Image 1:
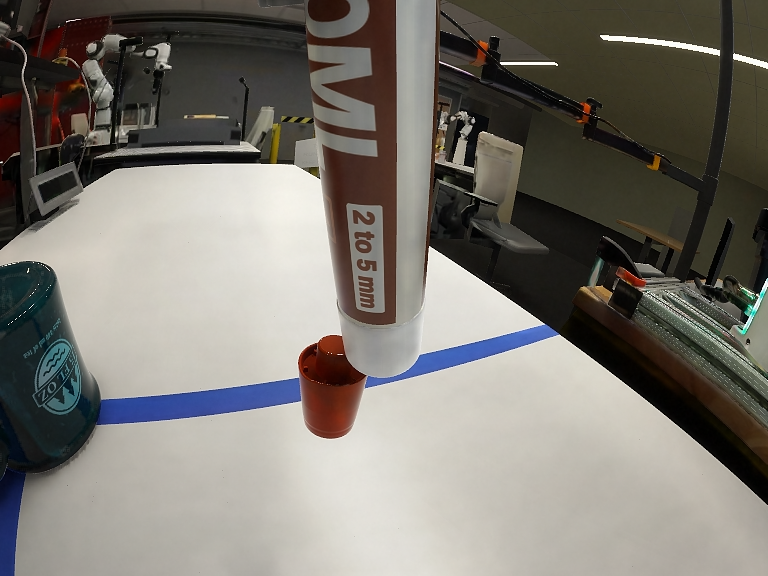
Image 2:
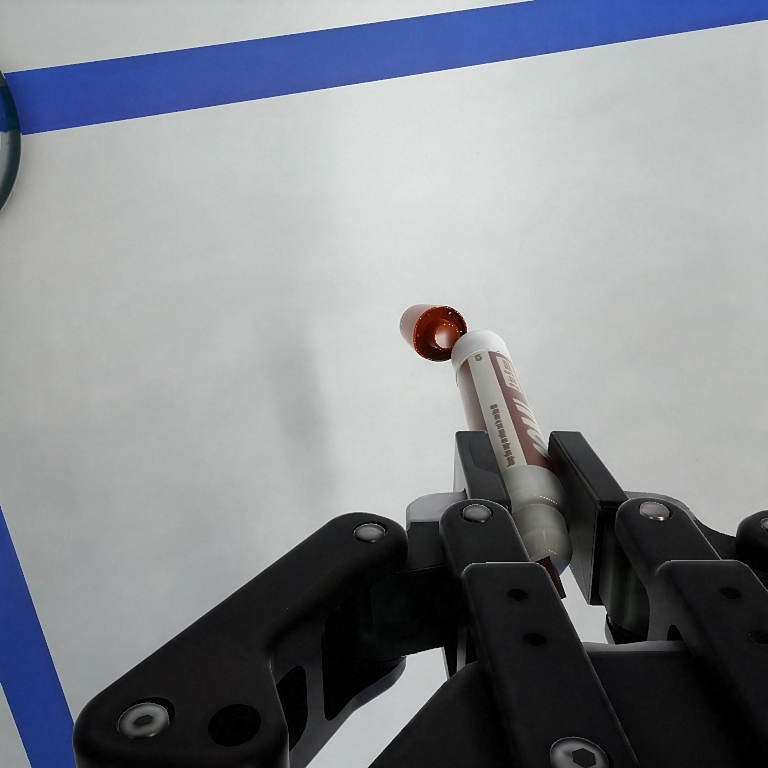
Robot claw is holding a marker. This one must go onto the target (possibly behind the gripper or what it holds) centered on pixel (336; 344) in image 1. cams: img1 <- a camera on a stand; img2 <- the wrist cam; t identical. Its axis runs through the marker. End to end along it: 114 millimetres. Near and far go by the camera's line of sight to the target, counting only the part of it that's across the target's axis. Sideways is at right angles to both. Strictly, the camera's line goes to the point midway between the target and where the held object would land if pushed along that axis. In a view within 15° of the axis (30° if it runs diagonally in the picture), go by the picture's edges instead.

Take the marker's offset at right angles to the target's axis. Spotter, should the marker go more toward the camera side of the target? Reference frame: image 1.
No
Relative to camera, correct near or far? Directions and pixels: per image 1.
Far
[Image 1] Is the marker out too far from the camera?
No
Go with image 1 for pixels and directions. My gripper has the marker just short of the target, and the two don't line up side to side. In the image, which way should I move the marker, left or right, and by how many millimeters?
Left, 11.1 mm
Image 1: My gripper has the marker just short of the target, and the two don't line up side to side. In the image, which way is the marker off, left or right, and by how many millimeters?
Right, 11.1 mm
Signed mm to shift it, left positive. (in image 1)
11.1 mm
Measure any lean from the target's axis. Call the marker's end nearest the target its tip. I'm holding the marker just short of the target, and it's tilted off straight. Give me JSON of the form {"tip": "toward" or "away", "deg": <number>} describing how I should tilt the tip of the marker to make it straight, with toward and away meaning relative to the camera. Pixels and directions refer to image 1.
{"tip": "toward", "deg": 17}
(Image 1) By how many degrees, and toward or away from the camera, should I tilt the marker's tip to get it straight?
17 degrees, toward the camera.
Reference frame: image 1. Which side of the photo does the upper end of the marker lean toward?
The left.
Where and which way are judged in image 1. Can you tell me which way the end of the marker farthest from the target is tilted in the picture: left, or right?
Left
